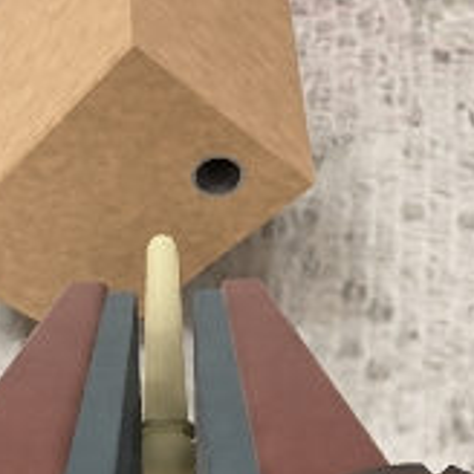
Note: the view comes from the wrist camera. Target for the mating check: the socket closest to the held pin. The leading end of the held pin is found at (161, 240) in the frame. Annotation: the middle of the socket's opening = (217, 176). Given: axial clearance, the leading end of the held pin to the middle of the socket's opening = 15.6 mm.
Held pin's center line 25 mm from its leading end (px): (166, 445)
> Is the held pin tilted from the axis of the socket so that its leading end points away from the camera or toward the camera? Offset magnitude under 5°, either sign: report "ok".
Toward
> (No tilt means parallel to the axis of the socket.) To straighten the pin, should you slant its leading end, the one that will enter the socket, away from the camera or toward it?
away
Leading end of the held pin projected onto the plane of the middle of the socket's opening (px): (157, 144)
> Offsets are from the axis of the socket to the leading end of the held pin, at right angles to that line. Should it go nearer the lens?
No
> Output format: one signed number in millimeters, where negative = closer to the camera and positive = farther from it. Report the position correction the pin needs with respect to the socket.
5.6
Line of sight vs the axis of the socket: 43°
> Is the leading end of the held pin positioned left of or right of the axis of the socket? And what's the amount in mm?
Left, 7.3 mm
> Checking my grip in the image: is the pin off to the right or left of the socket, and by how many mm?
Left, 7.3 mm
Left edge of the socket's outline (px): (194, 177)
